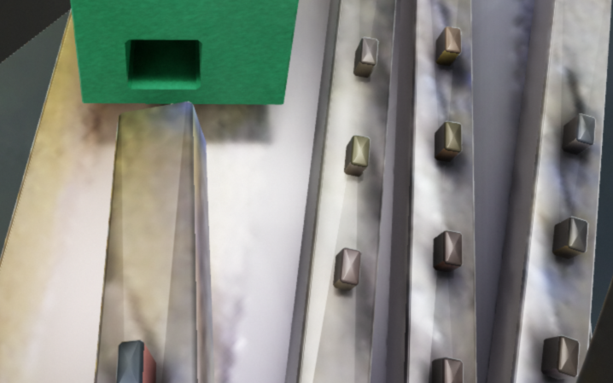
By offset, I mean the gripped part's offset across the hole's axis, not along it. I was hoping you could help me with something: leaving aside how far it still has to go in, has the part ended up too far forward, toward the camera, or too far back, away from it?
back
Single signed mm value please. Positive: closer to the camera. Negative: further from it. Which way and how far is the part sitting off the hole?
-4
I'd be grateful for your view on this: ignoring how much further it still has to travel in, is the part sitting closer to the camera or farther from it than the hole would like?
farther
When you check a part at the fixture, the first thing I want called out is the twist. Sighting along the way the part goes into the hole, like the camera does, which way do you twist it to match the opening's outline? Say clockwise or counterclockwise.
clockwise
